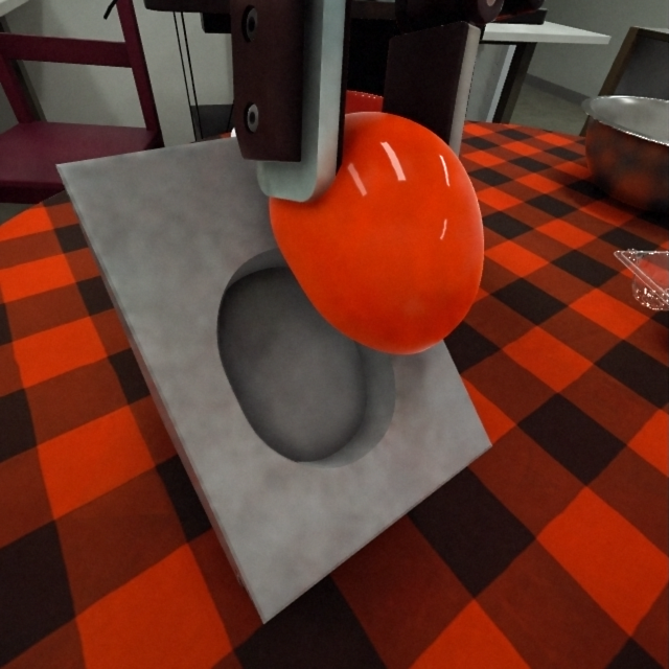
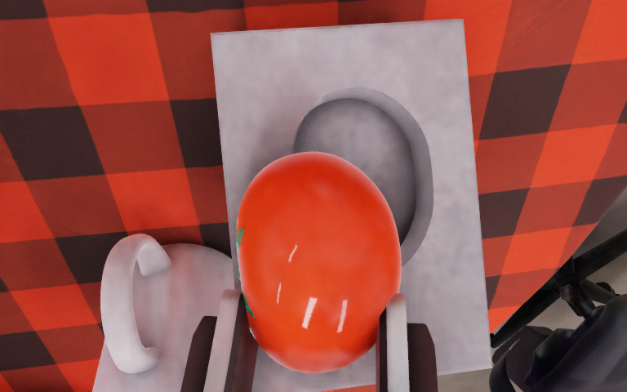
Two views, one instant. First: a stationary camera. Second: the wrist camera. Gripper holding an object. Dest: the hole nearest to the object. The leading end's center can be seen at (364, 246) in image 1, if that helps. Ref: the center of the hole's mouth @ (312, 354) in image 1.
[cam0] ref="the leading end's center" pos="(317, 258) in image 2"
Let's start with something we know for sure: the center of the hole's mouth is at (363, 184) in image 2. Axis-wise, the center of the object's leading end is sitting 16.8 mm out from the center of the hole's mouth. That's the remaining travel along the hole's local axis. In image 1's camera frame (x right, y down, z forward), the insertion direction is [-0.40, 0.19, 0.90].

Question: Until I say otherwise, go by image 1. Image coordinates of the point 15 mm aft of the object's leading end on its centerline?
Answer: (394, 211)
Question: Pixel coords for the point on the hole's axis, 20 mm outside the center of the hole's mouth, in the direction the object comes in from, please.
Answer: (343, 341)
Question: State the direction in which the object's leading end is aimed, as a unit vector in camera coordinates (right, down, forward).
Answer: [-0.37, 0.34, 0.86]
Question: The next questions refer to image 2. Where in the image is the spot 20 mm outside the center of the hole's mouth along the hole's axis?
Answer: (377, 183)
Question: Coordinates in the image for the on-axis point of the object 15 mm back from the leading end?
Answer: (321, 275)
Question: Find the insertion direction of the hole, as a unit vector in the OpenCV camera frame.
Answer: [-0.10, -0.01, 0.99]
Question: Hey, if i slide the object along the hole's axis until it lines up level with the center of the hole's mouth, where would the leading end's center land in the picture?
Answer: (311, 250)
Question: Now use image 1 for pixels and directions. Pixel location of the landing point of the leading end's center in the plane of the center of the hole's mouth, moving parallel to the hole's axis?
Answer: (337, 269)
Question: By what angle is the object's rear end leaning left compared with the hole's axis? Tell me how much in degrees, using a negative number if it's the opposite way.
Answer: 1
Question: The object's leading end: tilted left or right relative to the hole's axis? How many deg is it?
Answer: Right, 1°
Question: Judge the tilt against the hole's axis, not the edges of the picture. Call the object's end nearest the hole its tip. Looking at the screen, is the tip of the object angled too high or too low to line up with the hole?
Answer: Too low
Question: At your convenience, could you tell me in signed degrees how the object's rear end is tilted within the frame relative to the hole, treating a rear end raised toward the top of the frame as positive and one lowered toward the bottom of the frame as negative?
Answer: +9°
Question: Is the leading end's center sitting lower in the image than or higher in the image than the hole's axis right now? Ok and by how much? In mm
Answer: Higher, 25.8 mm
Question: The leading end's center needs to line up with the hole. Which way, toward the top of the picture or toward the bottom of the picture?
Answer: Down
